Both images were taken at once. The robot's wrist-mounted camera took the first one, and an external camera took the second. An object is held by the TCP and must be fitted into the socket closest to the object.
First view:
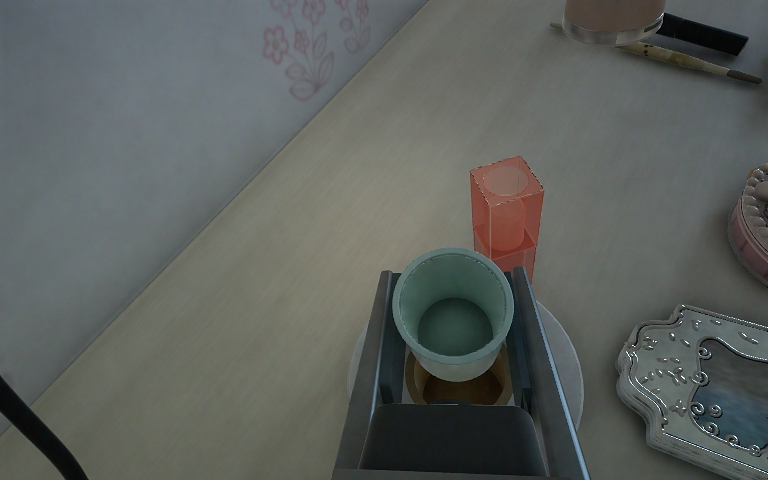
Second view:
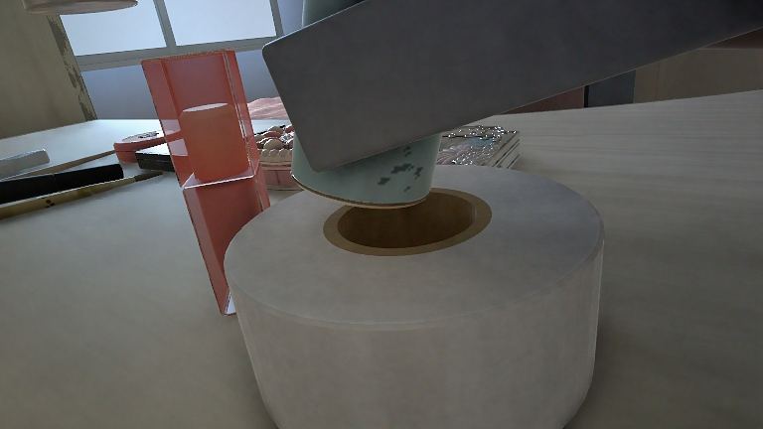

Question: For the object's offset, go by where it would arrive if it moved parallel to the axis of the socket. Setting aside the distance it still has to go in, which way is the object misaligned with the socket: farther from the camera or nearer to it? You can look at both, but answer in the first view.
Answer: Farther
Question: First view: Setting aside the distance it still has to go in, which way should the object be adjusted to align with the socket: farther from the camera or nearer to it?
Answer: Nearer
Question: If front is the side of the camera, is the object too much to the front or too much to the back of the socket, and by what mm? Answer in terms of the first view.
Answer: Too much to the back, 9.6 mm.
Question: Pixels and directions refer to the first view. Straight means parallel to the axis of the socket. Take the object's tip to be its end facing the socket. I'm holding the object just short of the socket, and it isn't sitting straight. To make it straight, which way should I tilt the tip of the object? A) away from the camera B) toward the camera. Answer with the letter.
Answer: B
